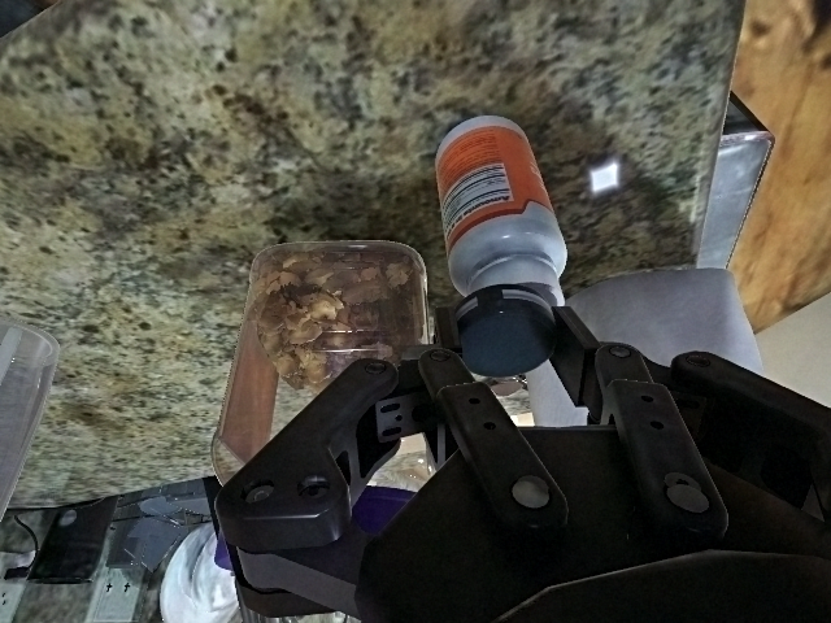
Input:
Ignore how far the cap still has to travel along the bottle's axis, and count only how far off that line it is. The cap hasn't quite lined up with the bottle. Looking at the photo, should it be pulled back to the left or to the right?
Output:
It should be pulled back to the right.

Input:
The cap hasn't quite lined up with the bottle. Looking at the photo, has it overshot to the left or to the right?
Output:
It has overshot to the left.

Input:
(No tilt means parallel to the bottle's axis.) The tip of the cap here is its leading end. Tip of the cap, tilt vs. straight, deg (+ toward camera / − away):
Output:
-10°

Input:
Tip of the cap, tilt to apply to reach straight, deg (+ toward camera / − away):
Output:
10°

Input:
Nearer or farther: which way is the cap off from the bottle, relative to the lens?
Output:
Nearer

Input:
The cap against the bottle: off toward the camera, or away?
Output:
toward the camera

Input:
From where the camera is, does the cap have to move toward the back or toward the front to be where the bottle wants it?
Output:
back
